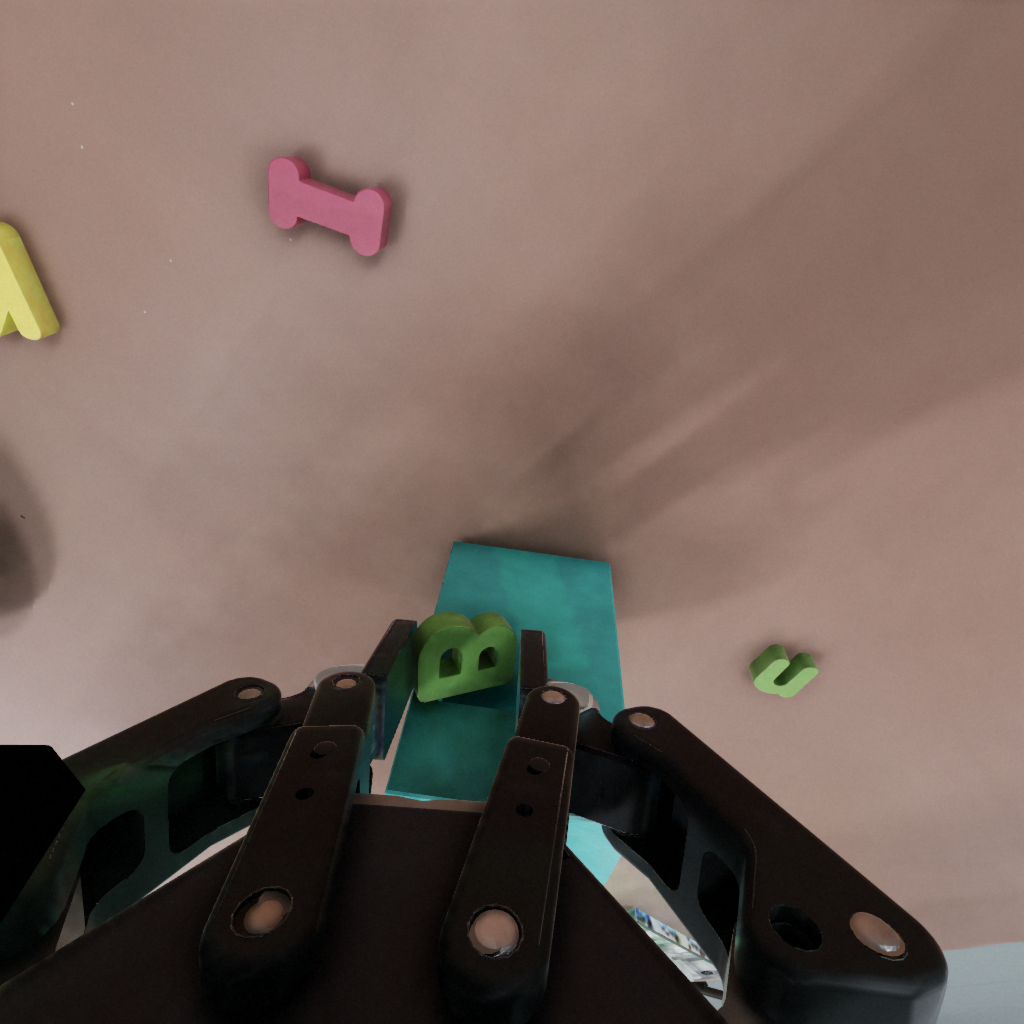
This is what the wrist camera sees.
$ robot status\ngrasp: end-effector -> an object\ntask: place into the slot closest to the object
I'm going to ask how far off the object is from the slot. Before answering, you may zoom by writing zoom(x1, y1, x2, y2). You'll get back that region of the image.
zoom(360, 540, 630, 810)
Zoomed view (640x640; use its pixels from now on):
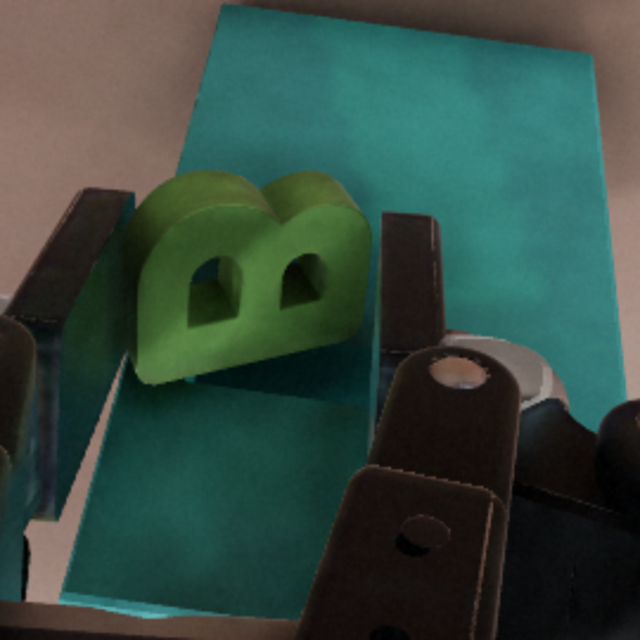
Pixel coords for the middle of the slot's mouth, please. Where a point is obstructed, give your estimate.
[311, 368]
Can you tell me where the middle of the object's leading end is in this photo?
[242, 342]
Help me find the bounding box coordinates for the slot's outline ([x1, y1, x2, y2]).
[184, 322, 433, 415]
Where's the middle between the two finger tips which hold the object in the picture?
[263, 280]
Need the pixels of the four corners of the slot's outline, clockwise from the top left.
[197, 322], [433, 355], [430, 415], [184, 381]
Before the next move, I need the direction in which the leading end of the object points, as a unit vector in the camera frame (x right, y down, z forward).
[-0.11, 0.92, 0.37]
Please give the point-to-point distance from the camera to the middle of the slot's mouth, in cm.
17.3 cm
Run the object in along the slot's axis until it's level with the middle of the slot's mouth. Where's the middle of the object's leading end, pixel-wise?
[240, 359]
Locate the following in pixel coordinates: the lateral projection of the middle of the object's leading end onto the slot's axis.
[313, 351]
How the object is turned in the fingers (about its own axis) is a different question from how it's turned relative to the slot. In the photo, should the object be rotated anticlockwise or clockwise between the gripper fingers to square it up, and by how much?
It should be rotated 26.7° clockwise between the fingers.
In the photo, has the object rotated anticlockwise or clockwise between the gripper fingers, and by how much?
It has rotated 26.7° anticlockwise between the fingers.
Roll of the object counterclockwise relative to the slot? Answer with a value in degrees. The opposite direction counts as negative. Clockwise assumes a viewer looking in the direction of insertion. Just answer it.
+28.4
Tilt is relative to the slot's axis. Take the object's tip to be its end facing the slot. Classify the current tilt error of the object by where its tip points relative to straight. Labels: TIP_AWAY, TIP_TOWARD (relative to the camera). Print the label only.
TIP_TOWARD
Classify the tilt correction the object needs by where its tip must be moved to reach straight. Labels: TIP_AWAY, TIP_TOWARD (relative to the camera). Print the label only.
TIP_AWAY
